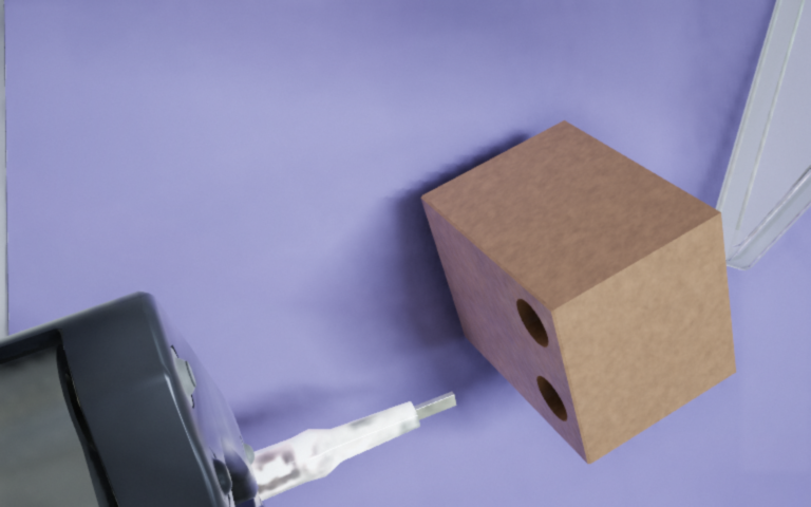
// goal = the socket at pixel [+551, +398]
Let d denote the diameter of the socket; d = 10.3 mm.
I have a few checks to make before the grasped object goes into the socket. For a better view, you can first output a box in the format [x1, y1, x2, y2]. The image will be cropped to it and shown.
[170, 97, 580, 507]
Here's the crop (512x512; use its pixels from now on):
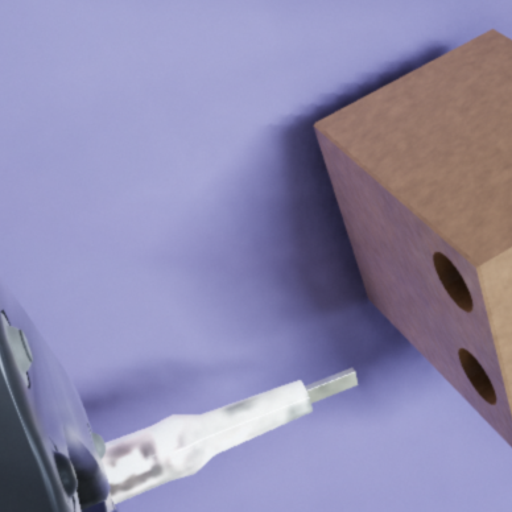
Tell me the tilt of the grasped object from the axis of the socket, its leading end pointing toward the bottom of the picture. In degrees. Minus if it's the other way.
+9
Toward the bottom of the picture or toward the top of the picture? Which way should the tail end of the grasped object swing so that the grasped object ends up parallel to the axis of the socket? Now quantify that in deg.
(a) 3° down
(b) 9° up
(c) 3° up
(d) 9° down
d
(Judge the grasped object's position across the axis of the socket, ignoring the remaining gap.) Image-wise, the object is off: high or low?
High
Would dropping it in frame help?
Yes
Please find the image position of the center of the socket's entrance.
(477, 376)
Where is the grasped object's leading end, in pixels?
(355, 376)
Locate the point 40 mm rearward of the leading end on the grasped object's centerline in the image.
(111, 472)
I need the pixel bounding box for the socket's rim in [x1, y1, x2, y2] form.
[458, 347, 496, 405]
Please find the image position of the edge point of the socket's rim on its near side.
(485, 372)
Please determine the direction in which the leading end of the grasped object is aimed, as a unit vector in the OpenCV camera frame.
[0.92, -0.33, 0.19]
